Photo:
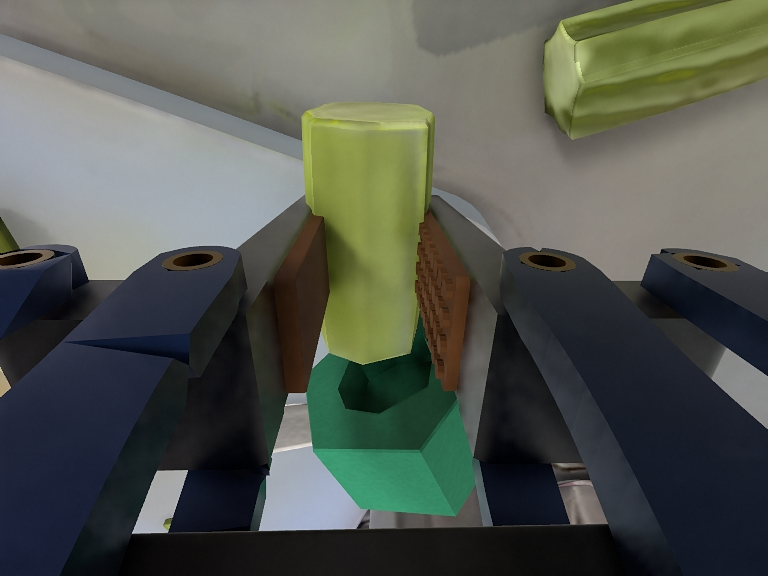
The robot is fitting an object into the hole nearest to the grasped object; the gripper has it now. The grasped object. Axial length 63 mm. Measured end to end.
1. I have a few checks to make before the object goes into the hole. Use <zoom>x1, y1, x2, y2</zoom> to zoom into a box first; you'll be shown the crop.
<zoom>90, 30, 530, 470</zoom>
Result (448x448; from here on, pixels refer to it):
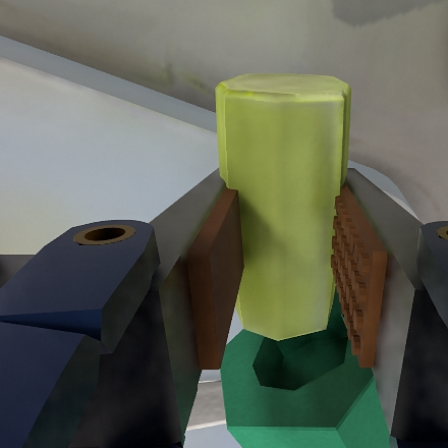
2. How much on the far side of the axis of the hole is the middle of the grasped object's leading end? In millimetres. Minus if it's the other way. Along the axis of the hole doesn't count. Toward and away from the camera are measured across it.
2.8
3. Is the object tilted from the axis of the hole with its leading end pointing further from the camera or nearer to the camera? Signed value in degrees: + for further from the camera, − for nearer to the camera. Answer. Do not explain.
9
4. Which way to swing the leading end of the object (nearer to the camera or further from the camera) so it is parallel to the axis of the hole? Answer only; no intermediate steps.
Nearer
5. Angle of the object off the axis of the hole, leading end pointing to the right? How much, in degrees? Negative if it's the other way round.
-21
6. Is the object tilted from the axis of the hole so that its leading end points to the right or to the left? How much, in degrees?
21° left
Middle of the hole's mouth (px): (300, 345)
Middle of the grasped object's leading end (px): (285, 307)
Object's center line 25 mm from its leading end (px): (286, 237)
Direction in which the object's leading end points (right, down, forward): [-0.03, 0.82, 0.57]
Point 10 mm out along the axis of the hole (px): (289, 324)
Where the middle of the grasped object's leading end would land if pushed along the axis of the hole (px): (301, 338)
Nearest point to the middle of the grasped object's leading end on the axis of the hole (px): (284, 314)
